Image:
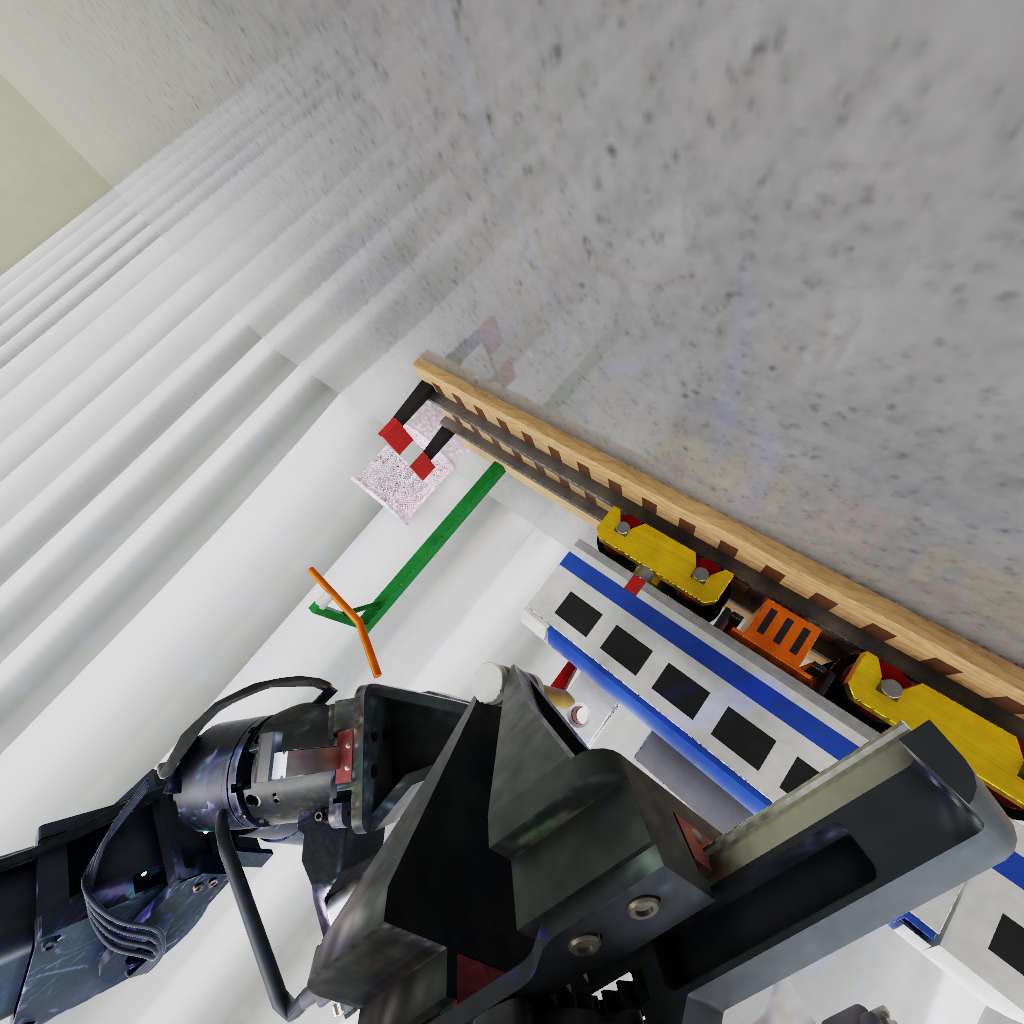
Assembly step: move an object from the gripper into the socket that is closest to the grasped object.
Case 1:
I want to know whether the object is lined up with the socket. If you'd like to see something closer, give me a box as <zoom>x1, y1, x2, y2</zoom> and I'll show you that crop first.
<zoom>520, 650, 620, 750</zoom>
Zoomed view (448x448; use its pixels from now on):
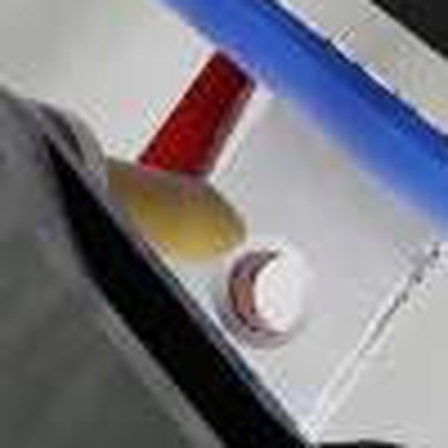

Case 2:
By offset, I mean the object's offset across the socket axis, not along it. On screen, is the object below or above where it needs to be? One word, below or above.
above

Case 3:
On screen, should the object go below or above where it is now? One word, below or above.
below

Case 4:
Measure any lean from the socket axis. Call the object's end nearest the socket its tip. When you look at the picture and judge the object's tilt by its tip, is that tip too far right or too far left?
The tip is too far right.

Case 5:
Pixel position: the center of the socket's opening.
(262, 291)

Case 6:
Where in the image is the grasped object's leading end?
(232, 231)

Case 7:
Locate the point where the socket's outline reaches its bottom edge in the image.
(265, 343)

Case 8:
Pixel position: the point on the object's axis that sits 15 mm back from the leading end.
(159, 214)

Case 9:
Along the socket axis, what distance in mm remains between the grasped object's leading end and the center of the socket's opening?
Unclear when looking along the axis: roughly 13 to 37 mm. A look from the side would help.

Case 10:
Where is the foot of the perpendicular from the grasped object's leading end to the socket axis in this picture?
(241, 284)

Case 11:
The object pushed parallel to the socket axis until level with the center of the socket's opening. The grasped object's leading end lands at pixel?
(254, 241)
